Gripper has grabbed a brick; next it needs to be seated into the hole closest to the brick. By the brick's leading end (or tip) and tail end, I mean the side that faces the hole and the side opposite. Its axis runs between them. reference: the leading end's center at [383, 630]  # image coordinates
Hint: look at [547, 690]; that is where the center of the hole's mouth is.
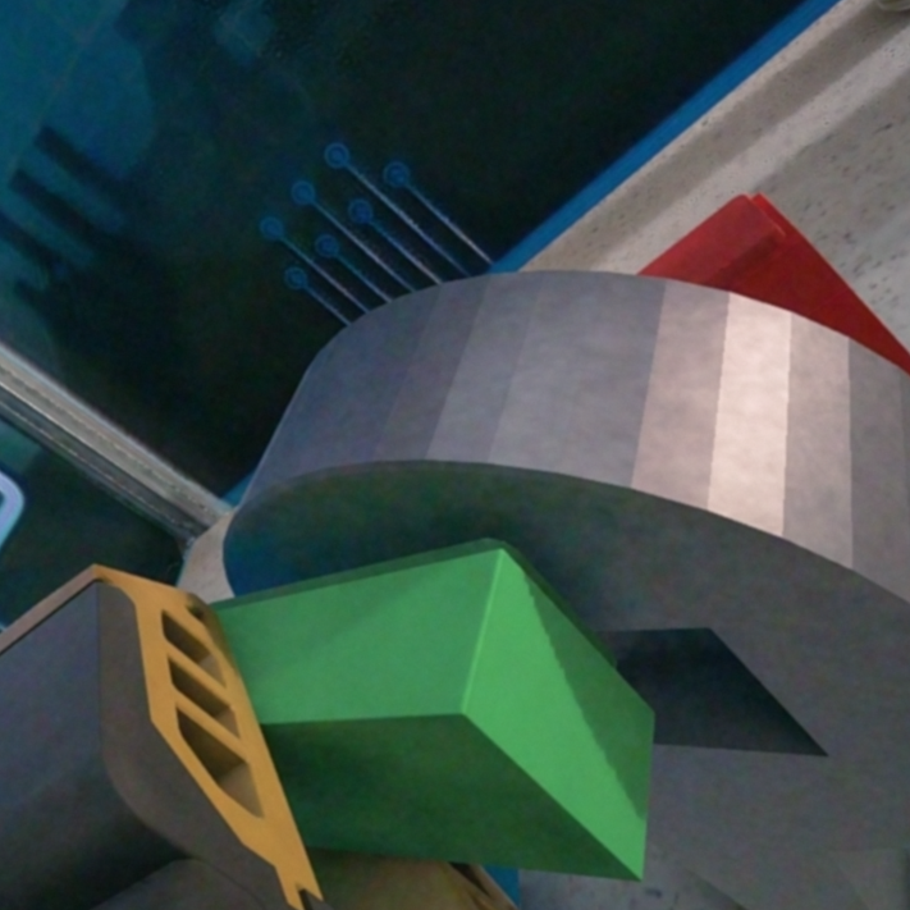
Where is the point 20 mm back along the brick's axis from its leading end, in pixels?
[338, 764]
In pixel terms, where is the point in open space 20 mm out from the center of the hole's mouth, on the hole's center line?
[519, 823]
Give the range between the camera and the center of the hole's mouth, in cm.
13.7 cm
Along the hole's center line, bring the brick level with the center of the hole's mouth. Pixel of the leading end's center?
[397, 592]
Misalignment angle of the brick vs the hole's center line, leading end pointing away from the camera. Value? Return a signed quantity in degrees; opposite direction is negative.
6
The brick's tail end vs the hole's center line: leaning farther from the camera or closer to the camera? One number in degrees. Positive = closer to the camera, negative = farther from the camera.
6
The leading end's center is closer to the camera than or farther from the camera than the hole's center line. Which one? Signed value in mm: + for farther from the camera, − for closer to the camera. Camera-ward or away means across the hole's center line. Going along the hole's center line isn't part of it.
-16.5
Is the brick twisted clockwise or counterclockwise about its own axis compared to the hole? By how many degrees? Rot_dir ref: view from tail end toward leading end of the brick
0°
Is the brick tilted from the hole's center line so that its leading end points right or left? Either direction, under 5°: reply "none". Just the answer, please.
none
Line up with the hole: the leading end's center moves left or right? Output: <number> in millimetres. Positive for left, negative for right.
-24.7
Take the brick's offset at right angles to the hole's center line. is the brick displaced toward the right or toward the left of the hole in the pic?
toward the left
